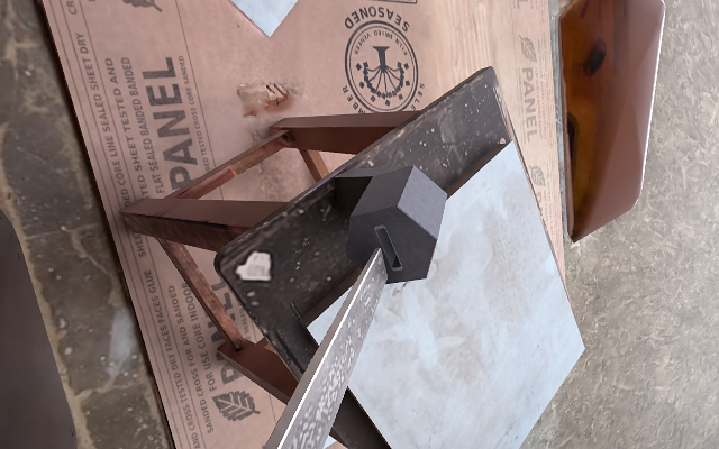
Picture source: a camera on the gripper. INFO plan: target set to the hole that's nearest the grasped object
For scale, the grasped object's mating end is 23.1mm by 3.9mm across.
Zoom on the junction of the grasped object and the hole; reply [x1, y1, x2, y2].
[260, 170, 480, 390]
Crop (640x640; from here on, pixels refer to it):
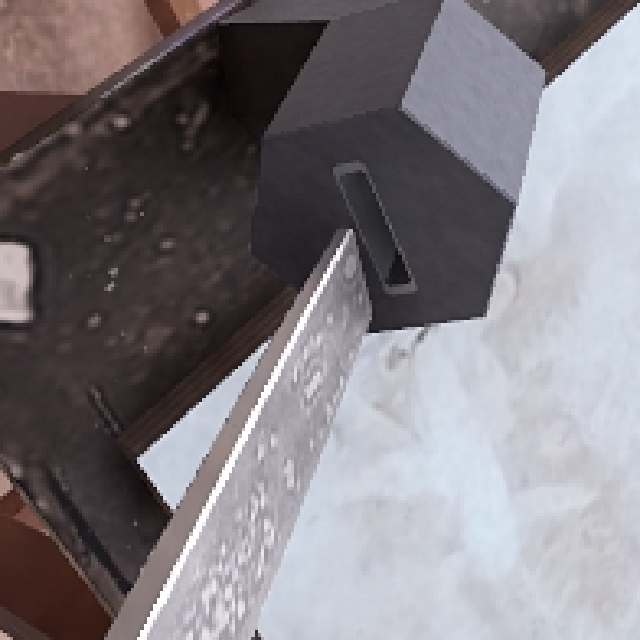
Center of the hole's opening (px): (375, 230)
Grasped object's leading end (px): (355, 272)
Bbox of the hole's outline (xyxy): [337, 169, 412, 287]
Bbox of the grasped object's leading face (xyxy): [336, 227, 373, 315]
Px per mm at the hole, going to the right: 5.7
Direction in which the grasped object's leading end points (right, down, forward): [0.33, -0.56, 0.76]
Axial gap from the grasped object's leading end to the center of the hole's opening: 5.2 mm
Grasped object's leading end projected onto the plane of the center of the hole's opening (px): (361, 255)
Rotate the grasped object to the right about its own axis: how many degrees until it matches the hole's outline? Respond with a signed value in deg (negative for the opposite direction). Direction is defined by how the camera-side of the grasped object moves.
-11
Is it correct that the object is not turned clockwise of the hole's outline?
No
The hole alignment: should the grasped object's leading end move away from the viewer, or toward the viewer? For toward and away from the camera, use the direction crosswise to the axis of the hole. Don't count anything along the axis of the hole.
Toward
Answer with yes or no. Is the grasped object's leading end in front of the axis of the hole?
No
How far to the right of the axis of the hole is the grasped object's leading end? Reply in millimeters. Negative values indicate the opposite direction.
-0.7
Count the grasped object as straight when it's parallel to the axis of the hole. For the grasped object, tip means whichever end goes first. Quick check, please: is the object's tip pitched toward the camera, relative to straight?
Yes
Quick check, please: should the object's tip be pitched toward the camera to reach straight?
No
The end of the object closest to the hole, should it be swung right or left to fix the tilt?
It should be swung left.
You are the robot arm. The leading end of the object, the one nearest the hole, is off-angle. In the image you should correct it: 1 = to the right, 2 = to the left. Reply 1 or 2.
2
